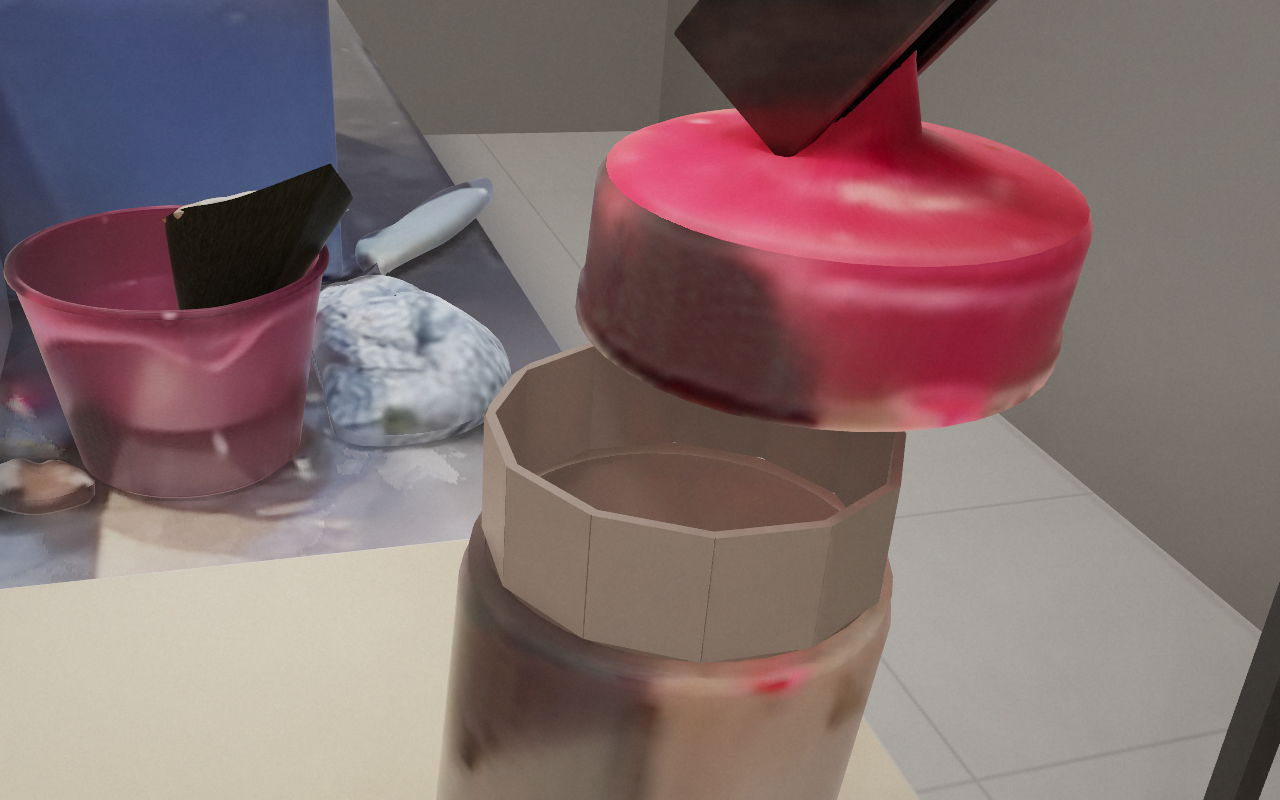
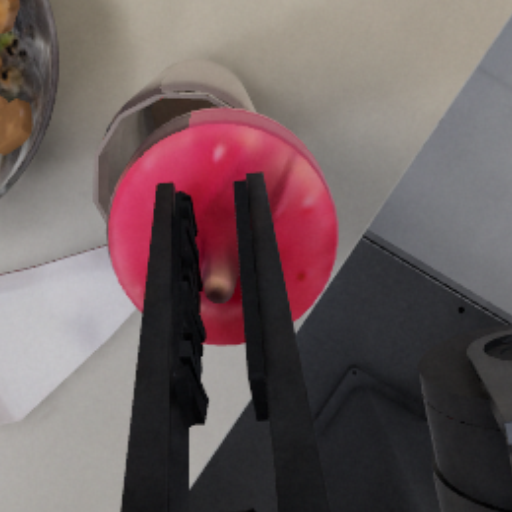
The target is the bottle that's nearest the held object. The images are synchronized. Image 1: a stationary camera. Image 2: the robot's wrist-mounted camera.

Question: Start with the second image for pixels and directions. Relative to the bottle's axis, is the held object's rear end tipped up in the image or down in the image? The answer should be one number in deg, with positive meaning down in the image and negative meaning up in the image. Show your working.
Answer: Leading end at (222, 215)
50 mm back along its center line: (214, 268)
If it were straight, that would be at (220, 267)
The difference has a component of 1.1 px down in the image
At about 4.72 px/mm, that's 1.1 / 4.72 = 0.2 mm
Its rear end leans asin(0.2 / 50) = 0° that way
Final answer: 0
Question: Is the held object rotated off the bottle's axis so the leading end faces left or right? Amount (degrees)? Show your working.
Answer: Leading end at (222, 215)
50 mm back along its center line: (214, 268)
If it were straight, that would be at (220, 267)
The difference has a component of 6.3 px left
At about 4.88 px/mm, that's 6.3 / 4.88 = 1.3 mm
Its rear end leans asin(1.3 / 50) = 1° that way, so its leading end points right
Final answer: right, 1°
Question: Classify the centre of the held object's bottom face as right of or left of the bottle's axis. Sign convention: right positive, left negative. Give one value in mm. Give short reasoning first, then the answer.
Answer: Leading end at (222, 215), bottle at (181, 182)
Gap along the axis ≈ 14.0 mm
Pushed straight on, it lands at (222, 206)
Its miss has a component of 41.3 px right
Scale that way ≈ 3.29 px/mm
Offset = 41.3 / 3.29 = 12.6 mm
Final answer: 12.6
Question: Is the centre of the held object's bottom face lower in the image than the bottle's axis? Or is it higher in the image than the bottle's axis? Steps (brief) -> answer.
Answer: Leading end at (222, 215), bottle at (181, 182)
Gap along the axis ≈ 14.0 mm
Pushed straight on, it lands at (222, 206)
Its miss has a component of 23.7 px down in the image
Scale that way ≈ 3.24 px/mm
Offset = 23.7 / 3.24 = 7.3 mm
Final answer: lower
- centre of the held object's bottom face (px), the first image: (812, 315)
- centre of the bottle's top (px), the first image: (698, 422)
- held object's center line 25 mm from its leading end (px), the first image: (837, 125)
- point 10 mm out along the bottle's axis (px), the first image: (705, 352)
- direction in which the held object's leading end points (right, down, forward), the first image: [-0.06, 0.88, 0.47]
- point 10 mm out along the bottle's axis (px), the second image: (179, 187)
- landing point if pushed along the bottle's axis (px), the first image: (799, 412)
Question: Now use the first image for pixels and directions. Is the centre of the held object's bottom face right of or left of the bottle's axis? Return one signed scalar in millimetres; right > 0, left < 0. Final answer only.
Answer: 13.0
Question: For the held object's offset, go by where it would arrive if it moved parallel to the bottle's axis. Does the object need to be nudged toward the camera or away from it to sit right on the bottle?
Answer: Toward it
